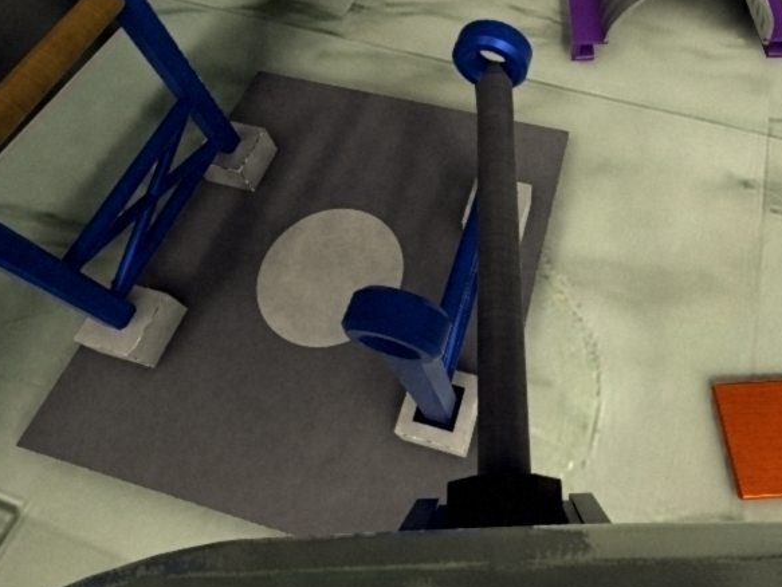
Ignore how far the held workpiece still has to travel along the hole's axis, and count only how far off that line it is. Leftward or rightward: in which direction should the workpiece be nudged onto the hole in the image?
Leftward

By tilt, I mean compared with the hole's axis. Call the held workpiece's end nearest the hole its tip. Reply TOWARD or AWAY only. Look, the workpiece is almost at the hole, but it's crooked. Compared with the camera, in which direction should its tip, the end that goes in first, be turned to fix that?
TOWARD

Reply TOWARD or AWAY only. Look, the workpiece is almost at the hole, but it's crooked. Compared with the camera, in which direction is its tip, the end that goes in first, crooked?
AWAY

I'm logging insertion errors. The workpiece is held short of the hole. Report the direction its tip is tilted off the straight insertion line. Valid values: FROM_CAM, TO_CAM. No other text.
FROM_CAM

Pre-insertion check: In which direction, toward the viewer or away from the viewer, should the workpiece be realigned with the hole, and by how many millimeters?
Away from the viewer, 4.7 mm

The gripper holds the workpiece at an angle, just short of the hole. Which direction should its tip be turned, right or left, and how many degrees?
Right, 15 degrees

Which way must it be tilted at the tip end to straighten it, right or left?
right
